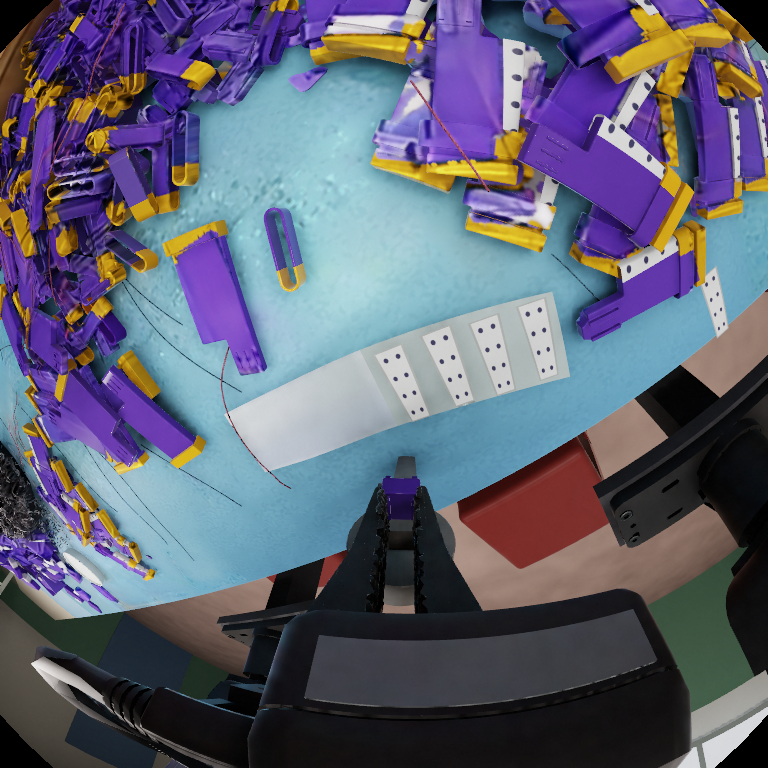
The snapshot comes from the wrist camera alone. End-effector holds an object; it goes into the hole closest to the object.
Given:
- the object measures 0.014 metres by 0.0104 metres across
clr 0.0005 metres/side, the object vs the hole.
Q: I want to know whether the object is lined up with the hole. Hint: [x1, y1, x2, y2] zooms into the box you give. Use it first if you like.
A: [310, 420, 460, 570]
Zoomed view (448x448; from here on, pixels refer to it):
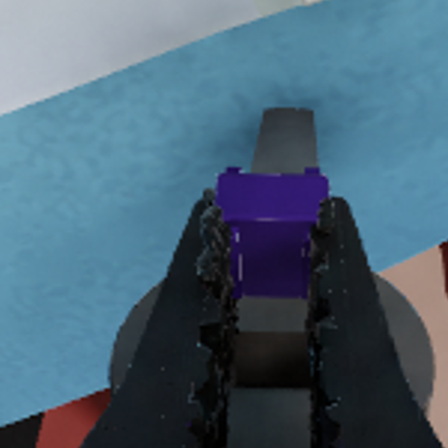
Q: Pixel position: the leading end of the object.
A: (273, 277)
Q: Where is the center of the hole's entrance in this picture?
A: (271, 359)
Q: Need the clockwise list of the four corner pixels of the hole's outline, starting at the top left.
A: (226, 330), (320, 332), (318, 389), (220, 386)
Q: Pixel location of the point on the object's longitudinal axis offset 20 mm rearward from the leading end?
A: (272, 210)
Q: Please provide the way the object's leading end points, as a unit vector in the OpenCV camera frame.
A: [0.05, 0.72, 0.69]
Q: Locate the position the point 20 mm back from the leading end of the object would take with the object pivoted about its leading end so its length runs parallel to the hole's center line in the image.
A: (270, 176)
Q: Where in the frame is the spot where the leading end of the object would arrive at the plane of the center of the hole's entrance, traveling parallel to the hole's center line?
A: (274, 362)
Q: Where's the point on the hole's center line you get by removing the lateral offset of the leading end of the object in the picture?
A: (269, 274)
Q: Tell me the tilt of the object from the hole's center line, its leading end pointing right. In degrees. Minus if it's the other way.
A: 0
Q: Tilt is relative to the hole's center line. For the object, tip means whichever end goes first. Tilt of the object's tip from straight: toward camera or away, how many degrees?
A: Away, 16°
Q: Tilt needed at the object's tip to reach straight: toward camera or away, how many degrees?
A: Toward, 16°
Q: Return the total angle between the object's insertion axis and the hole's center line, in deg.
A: 16 deg
